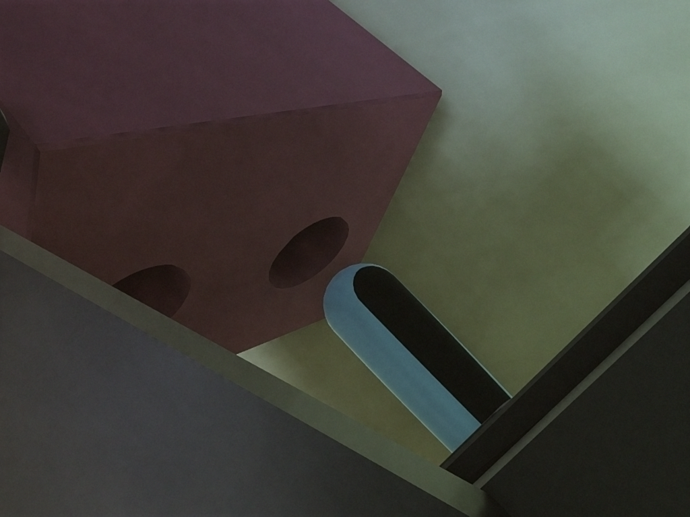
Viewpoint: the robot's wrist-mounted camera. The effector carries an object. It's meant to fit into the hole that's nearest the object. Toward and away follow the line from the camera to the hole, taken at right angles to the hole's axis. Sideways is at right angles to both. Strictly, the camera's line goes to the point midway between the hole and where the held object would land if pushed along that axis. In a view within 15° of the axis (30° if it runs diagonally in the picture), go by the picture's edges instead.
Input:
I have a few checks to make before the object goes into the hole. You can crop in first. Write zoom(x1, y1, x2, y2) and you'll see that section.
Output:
zoom(190, 147, 560, 517)
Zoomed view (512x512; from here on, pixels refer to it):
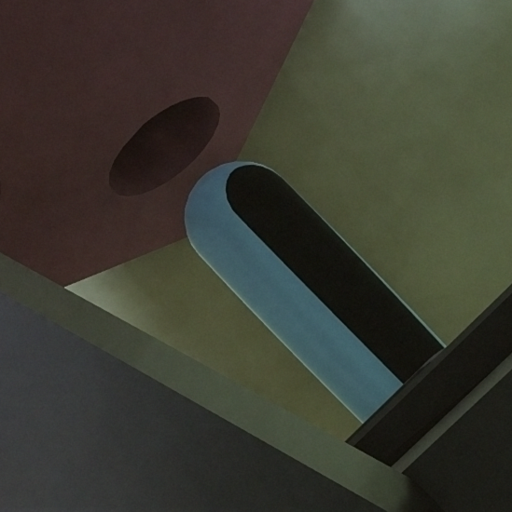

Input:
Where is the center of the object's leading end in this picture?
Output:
(204, 177)

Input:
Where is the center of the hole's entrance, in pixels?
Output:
(166, 147)

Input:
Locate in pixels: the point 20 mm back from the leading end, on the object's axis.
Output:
(313, 293)

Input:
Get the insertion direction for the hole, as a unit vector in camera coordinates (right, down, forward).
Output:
[-0.63, -0.65, 0.43]

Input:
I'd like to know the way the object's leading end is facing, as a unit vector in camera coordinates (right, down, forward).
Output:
[-0.66, -0.69, 0.29]

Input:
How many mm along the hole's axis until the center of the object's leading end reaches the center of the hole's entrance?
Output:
5.7 mm

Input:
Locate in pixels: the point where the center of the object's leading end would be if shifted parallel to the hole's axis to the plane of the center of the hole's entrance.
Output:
(177, 149)

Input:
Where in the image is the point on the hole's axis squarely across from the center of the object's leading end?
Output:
(193, 176)

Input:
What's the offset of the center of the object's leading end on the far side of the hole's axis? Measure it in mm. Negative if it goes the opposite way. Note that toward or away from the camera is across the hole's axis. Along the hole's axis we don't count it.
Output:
2.4

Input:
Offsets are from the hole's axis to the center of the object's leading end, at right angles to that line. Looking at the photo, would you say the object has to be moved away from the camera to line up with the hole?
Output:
No

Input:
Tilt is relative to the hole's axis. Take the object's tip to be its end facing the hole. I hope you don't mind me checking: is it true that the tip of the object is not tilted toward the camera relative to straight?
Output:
No

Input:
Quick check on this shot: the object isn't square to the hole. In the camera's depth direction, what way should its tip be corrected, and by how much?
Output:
Away from the camera, 8°

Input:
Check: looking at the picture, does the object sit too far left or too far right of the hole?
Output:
Too far right

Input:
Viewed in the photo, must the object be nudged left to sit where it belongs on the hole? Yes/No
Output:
Yes
